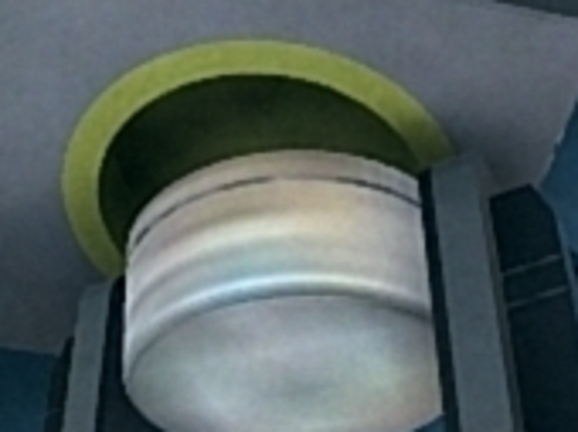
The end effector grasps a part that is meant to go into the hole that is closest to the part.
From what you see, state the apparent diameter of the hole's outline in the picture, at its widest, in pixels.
331
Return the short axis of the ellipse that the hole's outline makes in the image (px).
245
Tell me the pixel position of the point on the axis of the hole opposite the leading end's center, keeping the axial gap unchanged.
(258, 234)
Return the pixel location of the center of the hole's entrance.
(261, 209)
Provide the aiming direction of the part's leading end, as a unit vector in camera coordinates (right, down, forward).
[-0.07, -0.84, 0.53]
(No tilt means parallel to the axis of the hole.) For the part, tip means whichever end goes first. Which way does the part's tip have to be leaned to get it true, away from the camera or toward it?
Away
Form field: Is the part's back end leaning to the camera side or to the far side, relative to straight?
The back end leans 10° to the far side.
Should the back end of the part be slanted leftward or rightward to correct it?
It should be slanted leftward.
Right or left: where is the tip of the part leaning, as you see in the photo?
left
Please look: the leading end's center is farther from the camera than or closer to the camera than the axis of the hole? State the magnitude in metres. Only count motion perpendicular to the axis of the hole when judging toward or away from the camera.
0.0031 m farther
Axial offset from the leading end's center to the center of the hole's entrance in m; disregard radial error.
0.0046 m
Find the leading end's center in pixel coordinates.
(292, 256)
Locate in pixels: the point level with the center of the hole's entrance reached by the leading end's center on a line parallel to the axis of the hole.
(294, 230)
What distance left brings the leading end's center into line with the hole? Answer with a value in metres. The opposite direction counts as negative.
0.0044
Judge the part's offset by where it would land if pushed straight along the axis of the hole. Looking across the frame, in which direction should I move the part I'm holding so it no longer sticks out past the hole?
To the left.
